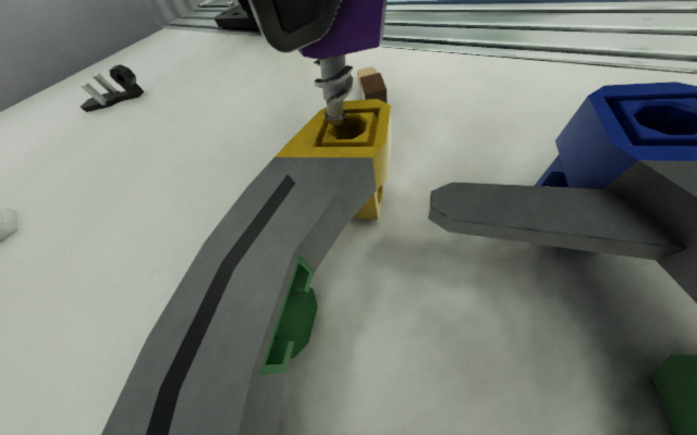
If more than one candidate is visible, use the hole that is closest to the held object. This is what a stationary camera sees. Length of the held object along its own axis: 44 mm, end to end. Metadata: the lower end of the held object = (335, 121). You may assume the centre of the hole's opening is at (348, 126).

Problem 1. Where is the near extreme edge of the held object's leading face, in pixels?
(336, 127)

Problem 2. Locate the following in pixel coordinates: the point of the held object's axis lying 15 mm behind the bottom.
(333, 73)

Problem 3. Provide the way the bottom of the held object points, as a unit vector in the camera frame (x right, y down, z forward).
[0.00, 0.55, 0.84]

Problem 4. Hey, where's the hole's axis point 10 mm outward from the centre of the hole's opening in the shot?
(342, 98)

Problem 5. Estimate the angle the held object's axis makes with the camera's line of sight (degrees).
56.9°

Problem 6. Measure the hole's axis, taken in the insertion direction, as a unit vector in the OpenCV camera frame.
[0.18, 0.53, 0.83]

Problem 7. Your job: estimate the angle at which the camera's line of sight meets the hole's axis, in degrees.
55.7°

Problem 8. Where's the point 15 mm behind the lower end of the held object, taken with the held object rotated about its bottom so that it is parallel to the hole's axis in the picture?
(323, 74)

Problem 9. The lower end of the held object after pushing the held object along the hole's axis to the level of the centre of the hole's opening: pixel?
(337, 127)

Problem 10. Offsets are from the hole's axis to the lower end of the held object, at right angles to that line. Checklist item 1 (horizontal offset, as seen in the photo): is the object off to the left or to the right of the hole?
Left

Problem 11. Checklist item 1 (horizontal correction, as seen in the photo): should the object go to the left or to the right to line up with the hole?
Right

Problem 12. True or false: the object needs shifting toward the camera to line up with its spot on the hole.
True

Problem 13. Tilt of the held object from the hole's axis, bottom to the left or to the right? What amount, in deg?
Left, 10.7°
